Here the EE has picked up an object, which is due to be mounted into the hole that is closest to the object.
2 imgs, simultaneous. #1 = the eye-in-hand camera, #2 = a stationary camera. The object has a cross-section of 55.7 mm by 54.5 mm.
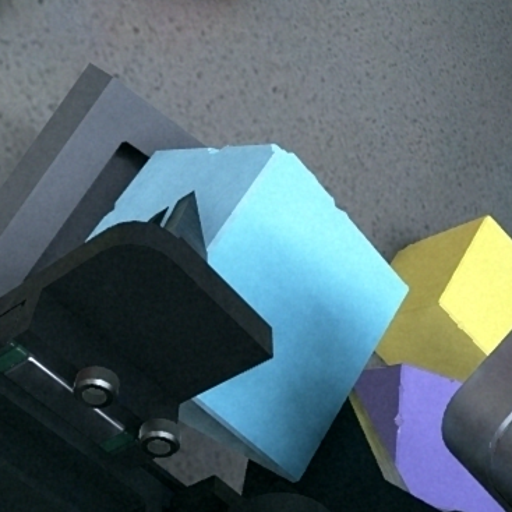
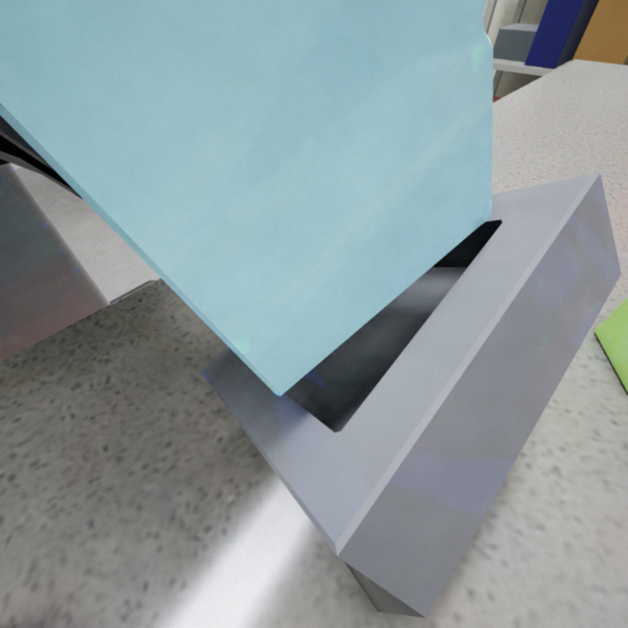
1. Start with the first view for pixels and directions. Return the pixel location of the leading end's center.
(162,283)
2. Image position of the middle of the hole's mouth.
(141,269)
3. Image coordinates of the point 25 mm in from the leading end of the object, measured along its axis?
(210,295)
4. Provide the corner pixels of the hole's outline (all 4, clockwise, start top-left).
(123,139), (262,235), (155,382), (3,307)
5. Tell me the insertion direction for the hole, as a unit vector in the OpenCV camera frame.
[-0.39, -0.33, 0.86]
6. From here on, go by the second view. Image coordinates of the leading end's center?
(315,252)
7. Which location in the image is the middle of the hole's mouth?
(343,300)
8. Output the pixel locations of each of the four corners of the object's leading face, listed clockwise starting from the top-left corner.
(194,276), (334,173), (494,217), (280,400)
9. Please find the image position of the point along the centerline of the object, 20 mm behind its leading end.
(279,178)
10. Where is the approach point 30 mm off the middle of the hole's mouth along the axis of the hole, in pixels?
(275,208)
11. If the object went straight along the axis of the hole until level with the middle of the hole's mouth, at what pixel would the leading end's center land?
(350,300)
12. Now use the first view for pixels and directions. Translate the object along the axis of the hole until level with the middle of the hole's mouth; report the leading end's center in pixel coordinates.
(145,262)
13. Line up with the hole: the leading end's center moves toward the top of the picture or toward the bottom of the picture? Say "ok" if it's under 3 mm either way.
ok
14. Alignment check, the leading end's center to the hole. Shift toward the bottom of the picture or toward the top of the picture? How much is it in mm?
2 mm down
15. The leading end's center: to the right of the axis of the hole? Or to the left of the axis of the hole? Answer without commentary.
right
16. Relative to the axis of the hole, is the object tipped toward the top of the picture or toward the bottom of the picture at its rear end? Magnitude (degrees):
14.9 deg up
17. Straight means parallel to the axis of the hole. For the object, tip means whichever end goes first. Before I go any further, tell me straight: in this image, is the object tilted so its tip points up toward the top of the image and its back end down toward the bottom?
No
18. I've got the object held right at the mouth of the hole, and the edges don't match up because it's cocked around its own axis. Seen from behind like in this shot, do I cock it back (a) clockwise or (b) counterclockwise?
b
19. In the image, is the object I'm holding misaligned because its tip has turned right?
No
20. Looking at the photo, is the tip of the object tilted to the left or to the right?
To the left.
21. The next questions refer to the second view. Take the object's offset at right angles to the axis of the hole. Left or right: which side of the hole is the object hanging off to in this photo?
right
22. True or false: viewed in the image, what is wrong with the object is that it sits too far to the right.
True
